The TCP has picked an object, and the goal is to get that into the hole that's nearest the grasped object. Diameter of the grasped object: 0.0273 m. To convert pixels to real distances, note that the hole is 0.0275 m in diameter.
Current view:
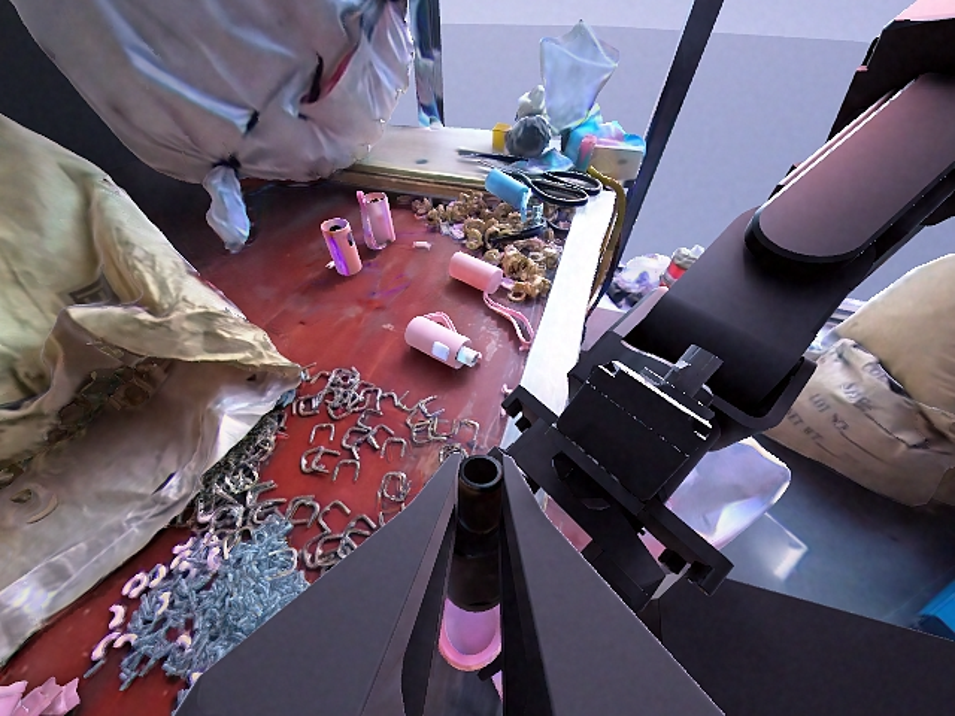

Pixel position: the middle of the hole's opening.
(470,618)

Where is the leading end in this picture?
(475,571)

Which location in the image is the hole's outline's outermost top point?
(470,577)

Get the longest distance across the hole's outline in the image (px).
87 px

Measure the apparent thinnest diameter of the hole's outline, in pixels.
67 px

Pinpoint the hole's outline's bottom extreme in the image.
(469,665)

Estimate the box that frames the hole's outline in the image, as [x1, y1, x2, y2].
[436, 577, 504, 664]

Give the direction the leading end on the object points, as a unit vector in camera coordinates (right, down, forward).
[-0.03, 0.88, 0.47]

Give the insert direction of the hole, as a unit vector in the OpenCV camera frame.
[-0.01, 0.64, 0.77]

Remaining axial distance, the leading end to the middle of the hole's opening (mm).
Unclear when looking along the axis: roughly 12 to 30 mm. A look from the side would settle it.

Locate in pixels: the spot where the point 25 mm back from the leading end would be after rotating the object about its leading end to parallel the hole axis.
(476,560)

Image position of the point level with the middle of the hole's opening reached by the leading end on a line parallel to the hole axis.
(475,579)

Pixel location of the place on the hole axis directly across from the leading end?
(469,616)

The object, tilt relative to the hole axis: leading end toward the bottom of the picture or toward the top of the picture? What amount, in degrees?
Down, 22°

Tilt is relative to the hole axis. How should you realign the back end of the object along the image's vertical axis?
Tilt it down

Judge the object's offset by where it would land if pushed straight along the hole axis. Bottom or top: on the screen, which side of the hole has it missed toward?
top

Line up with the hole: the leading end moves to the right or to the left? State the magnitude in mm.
Left, 2 mm

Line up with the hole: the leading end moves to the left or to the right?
Left
